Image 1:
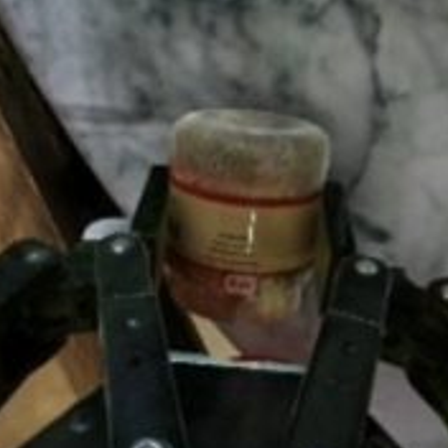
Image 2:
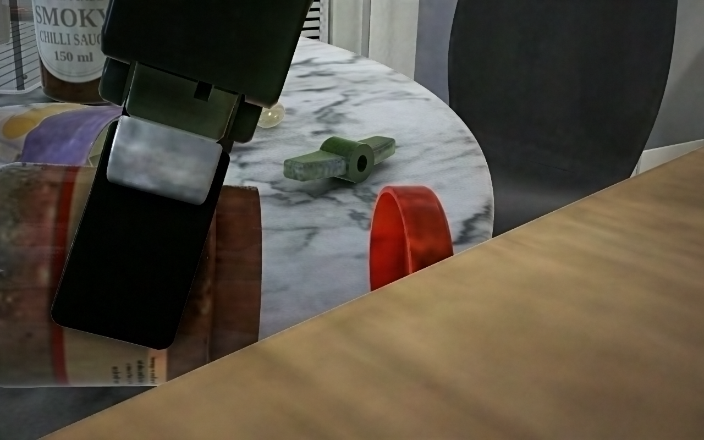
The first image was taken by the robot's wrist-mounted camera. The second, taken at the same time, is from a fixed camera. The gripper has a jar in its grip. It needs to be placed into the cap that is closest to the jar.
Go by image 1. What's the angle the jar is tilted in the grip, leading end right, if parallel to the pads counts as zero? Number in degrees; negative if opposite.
-1
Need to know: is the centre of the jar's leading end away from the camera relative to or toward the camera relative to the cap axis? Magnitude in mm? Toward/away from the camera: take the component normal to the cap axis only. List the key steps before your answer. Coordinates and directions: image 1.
Image 1: leading end at (234, 291), cap at (267, 389)
Image 2: leading end at (252, 278), cap at (387, 276)
Let g be the gap along the axis, d the offset away from image 1's camera, and s the offset to the right in image 1
s ≈ -14.0 mm
In image 1 it looks 26.2 mm out along the axis: 0.85 g + 0.52 d + 0.02 s = 26.2
In image 2 it looks -0.5 mm across the axis (down is positive): 0.98 d - 0.19 s = -0.5
Solving: g = 33.1 mm, d = -3.2 mm
Answer: toward, 3.2 mm
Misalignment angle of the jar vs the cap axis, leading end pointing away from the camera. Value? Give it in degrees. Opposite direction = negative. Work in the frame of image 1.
3
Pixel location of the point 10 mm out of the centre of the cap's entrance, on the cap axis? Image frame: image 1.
(271, 361)
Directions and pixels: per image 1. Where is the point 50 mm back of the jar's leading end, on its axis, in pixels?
(251, 132)
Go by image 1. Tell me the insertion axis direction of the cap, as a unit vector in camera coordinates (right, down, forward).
[-0.10, 0.98, 0.19]
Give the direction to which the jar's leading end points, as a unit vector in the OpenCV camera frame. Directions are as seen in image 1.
[-0.09, 0.96, 0.25]
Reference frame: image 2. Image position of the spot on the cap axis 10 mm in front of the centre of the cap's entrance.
(346, 277)
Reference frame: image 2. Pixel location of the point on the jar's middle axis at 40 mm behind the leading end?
(54, 275)
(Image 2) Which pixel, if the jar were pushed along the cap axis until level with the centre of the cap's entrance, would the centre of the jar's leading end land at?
(403, 273)
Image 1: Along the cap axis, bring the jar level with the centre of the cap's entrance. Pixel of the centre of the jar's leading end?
(222, 388)
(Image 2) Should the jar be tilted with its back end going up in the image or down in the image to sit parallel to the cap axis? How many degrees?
down, 3°
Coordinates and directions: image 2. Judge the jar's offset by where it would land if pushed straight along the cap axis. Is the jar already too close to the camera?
Yes
